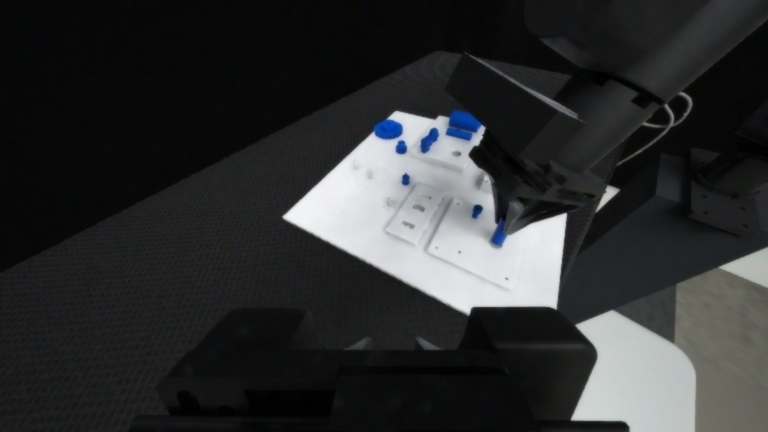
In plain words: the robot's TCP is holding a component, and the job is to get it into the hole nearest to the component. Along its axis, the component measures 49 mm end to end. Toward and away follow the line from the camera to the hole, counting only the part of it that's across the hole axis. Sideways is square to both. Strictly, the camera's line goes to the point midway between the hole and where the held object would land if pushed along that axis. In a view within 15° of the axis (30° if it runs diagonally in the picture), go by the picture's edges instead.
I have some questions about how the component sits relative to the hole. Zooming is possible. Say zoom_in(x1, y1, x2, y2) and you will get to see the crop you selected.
zoom_in(460, 200, 560, 300)
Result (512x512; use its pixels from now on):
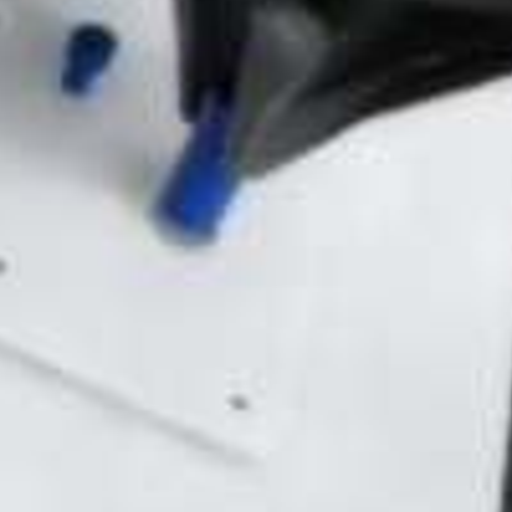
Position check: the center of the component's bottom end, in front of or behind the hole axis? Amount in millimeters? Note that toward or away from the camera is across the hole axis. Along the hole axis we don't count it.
0.6 mm behind
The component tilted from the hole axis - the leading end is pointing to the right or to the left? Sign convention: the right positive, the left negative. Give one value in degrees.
2.6
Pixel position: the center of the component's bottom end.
(190, 207)
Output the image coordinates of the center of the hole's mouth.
(183, 219)
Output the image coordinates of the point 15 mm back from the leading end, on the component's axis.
(207, 176)
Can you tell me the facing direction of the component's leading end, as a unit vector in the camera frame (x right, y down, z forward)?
[0.12, 0.61, 0.78]
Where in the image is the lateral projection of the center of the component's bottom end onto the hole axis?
(190, 209)
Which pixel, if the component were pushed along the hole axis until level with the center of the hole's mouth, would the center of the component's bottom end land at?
(183, 217)
